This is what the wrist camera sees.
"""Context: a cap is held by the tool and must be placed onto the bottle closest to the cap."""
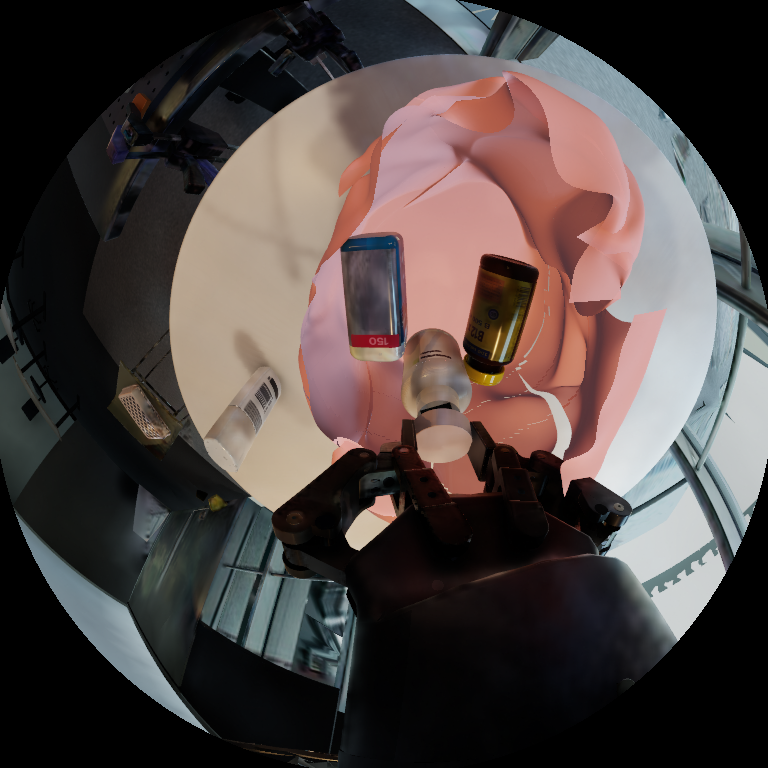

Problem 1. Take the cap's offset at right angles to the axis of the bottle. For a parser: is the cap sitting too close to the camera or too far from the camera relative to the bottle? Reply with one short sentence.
It is too close to the camera.

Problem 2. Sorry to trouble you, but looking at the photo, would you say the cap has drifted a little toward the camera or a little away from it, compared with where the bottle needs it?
toward

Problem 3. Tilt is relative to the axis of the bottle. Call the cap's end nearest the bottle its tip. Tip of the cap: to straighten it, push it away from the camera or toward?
Away
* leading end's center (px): [440, 429]
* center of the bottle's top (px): [439, 417]
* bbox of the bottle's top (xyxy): [416, 400, 461, 433]
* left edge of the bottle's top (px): [417, 419]
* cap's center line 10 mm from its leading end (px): [441, 441]
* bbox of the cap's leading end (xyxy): [410, 408, 470, 447]
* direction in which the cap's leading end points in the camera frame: [0.09, -0.63, 0.77]
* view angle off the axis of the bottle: 42°
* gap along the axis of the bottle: 14 mm
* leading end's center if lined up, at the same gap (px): [440, 431]
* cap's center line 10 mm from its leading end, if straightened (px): [441, 441]
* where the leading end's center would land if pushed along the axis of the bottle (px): [439, 415]
